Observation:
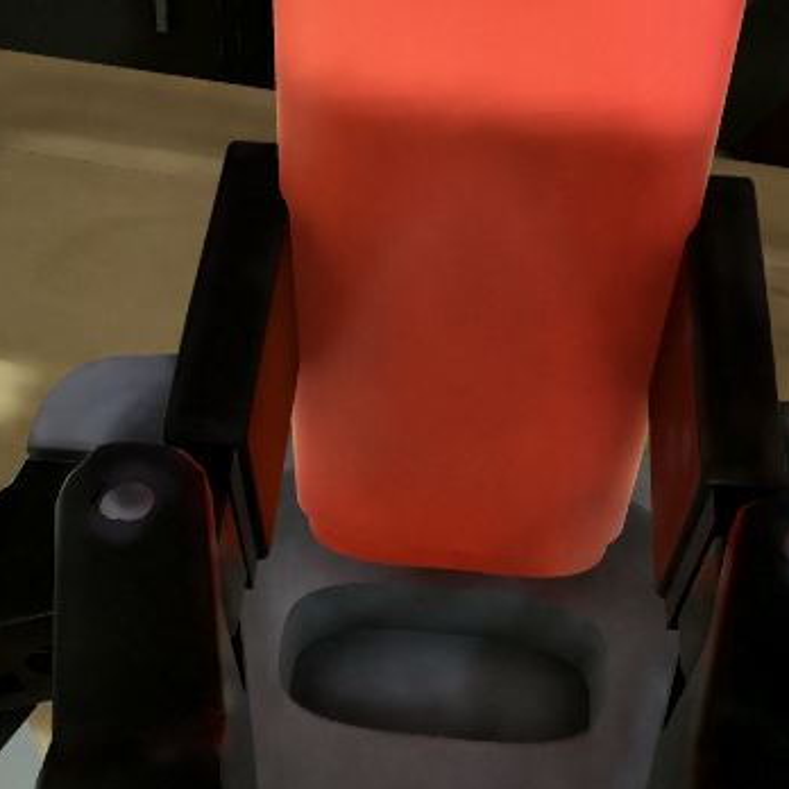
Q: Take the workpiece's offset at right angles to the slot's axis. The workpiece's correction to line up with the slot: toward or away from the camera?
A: Toward
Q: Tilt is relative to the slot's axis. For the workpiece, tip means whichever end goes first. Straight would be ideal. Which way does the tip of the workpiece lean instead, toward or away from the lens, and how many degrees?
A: Toward the lens, 9°
